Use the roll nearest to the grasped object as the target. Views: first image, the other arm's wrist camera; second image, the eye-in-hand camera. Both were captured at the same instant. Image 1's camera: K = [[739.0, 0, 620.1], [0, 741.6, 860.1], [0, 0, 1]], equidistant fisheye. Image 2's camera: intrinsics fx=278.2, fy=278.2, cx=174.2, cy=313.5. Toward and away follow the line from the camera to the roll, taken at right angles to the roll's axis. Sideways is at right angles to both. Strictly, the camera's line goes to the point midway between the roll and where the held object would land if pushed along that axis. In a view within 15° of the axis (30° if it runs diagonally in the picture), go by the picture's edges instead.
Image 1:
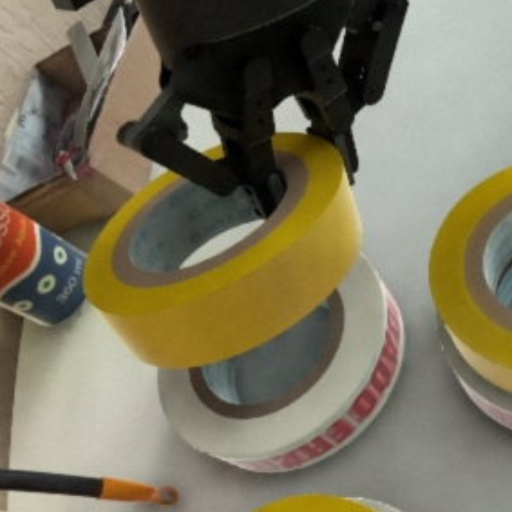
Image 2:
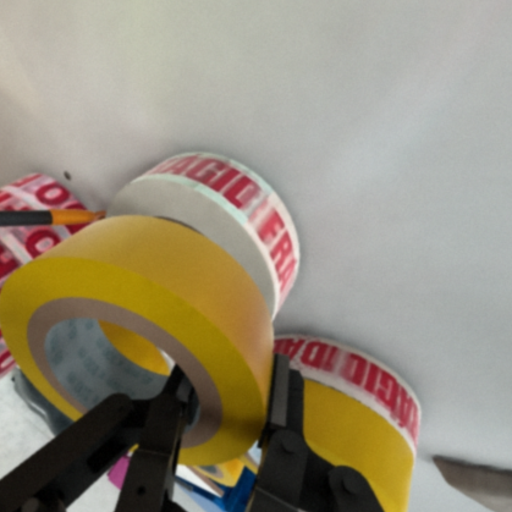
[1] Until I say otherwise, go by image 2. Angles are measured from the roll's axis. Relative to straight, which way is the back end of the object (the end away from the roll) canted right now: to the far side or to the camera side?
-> Camera side
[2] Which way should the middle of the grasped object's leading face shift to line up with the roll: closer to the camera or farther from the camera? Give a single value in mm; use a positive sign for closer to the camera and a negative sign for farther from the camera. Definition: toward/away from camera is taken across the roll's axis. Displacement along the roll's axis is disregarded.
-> -18
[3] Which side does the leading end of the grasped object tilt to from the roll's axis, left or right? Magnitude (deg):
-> left, 6 degrees
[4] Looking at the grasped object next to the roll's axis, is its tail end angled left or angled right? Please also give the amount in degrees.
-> right, 6 degrees
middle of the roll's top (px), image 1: (263, 338)
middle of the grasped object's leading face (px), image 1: (236, 269)
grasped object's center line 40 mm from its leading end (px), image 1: (207, 215)
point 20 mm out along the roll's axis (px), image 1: (247, 326)
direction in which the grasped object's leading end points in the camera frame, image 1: [-0.06, 0.02, 1.00]
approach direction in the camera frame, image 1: [-0.02, -0.29, 0.96]
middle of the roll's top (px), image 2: (178, 279)
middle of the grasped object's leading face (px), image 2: (154, 328)
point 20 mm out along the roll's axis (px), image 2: (162, 296)
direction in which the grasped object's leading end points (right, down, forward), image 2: [0.35, -0.59, 0.73]
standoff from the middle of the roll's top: 50 mm
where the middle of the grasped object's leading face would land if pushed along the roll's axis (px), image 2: (200, 277)
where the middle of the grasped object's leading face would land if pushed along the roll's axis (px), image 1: (275, 305)
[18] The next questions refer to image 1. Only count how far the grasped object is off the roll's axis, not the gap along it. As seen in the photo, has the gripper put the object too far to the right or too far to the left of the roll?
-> It has put it too far to the right.
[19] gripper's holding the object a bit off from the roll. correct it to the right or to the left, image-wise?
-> to the left
